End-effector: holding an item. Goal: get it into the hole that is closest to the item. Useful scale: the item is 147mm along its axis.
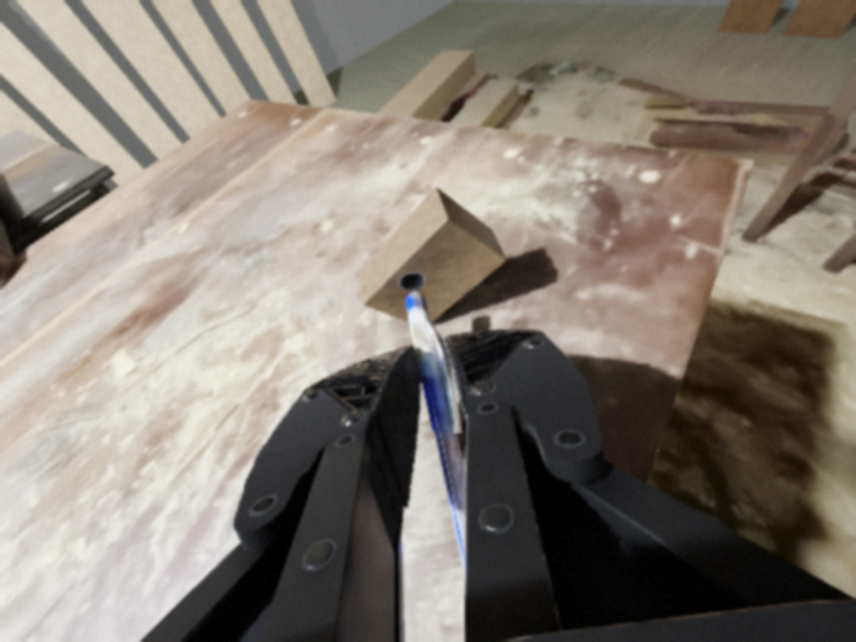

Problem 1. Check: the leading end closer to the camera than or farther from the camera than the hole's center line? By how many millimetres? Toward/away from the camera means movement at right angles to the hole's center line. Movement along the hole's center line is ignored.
farther, 1.8 mm

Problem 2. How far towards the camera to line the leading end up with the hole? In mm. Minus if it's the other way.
1.8

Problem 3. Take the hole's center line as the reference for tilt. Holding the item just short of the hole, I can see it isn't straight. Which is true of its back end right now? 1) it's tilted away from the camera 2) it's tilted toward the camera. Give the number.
1

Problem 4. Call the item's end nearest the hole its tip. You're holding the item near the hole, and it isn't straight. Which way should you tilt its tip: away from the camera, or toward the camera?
away

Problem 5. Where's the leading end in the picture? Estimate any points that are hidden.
(414, 294)

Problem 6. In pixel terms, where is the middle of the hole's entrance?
(412, 282)

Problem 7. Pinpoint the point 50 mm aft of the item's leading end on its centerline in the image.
(438, 404)

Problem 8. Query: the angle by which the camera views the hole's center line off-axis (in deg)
46.4°

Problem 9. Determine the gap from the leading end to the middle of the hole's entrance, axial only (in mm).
6.1 mm

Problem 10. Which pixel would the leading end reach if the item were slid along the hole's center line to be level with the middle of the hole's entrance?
(412, 285)

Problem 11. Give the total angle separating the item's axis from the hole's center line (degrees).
11.1°
